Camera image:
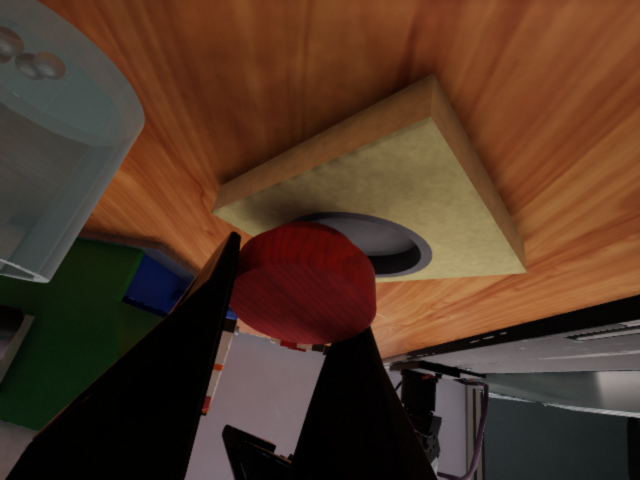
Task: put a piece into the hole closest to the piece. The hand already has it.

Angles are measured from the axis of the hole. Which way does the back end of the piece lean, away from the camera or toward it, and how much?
Toward the camera, 20 degrees.
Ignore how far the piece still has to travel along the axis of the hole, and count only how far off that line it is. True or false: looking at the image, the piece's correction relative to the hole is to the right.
True
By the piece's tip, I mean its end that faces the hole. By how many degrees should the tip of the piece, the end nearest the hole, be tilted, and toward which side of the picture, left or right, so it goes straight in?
4° to the right
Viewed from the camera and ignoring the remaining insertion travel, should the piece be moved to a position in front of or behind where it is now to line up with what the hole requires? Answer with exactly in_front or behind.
behind
